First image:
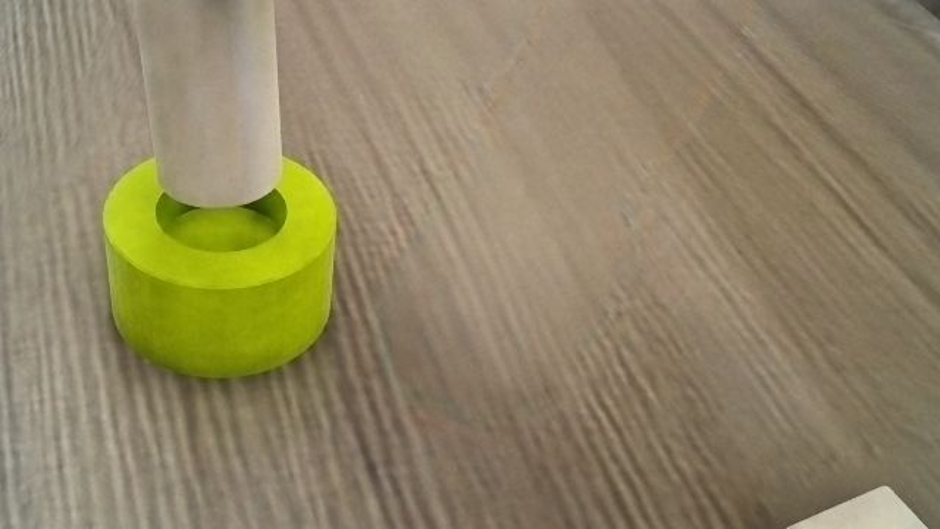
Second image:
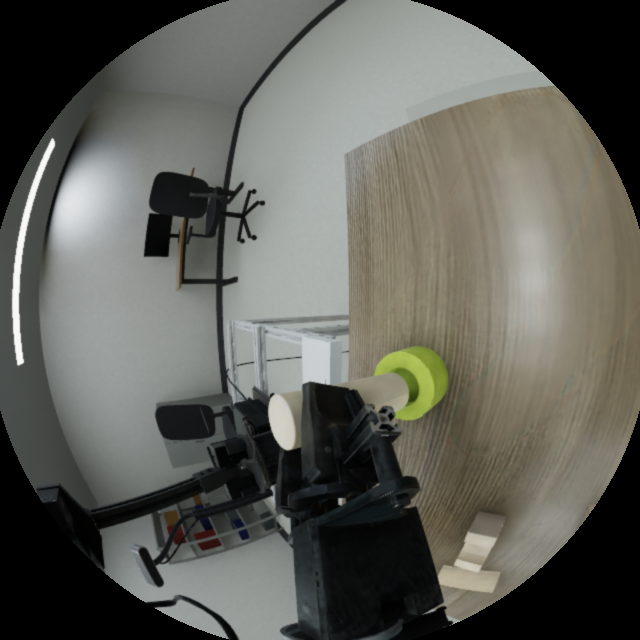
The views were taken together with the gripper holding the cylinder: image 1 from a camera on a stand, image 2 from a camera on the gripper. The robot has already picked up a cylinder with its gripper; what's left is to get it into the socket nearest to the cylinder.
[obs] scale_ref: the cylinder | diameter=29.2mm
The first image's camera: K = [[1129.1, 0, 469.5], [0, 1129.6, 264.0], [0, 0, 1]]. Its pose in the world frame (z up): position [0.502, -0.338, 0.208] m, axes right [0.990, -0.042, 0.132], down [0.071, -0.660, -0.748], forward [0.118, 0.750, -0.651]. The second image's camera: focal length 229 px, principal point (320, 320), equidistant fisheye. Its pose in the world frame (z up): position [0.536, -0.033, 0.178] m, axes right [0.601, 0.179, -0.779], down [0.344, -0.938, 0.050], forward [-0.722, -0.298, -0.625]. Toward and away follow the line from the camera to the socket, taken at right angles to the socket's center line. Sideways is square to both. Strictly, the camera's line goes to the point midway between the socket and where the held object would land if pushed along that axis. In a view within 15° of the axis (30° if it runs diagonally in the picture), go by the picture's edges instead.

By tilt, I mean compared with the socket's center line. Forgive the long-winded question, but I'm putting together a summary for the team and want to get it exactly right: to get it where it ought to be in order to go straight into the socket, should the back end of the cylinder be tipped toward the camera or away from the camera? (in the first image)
Toward

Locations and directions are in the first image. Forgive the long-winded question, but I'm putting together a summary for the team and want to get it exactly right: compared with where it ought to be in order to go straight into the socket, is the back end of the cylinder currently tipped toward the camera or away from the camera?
Away

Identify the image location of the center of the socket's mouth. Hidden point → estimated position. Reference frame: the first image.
(222, 210)

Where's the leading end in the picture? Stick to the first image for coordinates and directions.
(220, 174)

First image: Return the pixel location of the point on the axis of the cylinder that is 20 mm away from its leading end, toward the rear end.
(213, 101)

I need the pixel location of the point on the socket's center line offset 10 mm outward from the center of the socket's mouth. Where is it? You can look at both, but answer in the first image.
(221, 177)

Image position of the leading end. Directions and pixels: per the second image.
(392, 391)

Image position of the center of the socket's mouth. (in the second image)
(401, 387)

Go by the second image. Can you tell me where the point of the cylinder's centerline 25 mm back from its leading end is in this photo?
(370, 399)

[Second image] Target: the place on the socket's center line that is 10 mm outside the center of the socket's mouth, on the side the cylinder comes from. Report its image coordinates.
(394, 391)

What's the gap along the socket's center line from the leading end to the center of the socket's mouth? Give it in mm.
11.2 mm

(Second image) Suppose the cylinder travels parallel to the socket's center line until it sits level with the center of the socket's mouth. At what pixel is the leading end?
(400, 387)

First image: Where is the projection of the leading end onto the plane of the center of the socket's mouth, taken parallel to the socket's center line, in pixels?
(221, 210)
